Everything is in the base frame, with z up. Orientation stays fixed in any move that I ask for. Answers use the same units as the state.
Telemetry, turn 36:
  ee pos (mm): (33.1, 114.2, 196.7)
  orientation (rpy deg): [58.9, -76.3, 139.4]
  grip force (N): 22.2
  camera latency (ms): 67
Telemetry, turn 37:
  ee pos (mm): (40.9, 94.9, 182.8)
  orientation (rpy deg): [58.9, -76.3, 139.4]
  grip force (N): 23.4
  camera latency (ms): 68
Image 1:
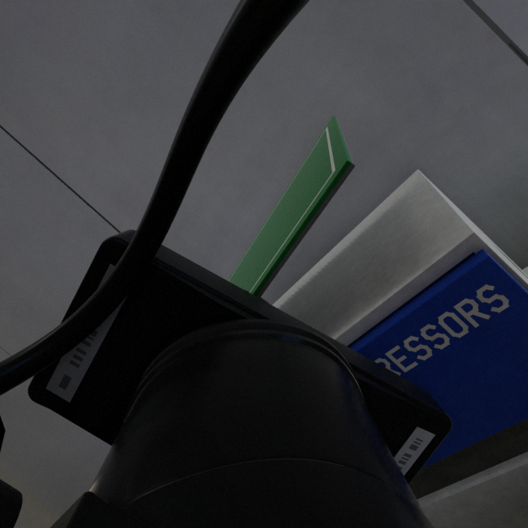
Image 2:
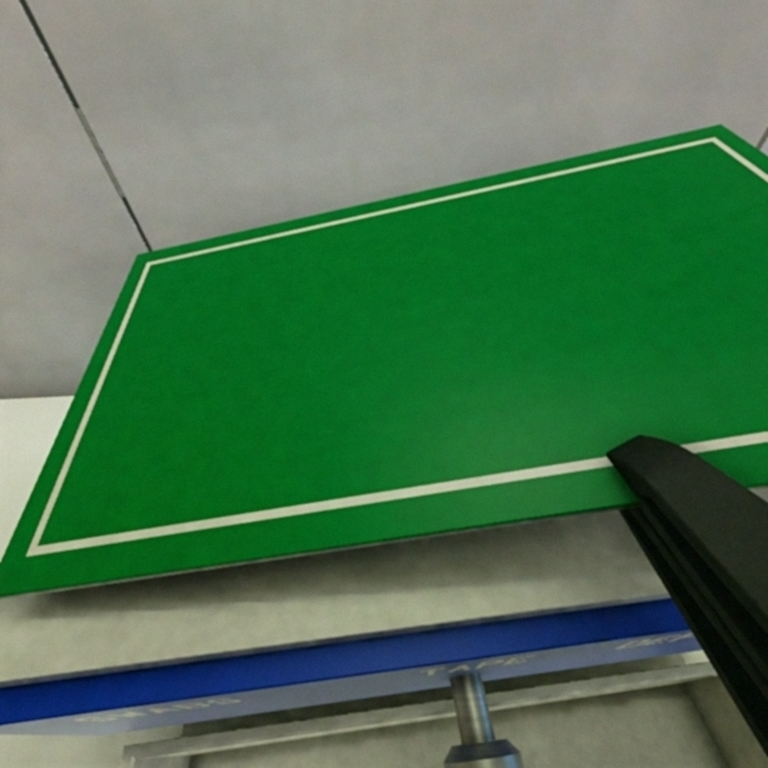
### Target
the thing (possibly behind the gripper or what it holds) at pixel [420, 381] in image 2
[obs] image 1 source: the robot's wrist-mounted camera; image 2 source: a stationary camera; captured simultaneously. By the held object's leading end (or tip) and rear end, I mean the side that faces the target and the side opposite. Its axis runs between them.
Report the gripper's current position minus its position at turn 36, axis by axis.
(7.8, -19.3, -13.9)

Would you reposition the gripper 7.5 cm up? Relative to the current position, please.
(0.0, 0.0, 75.0)
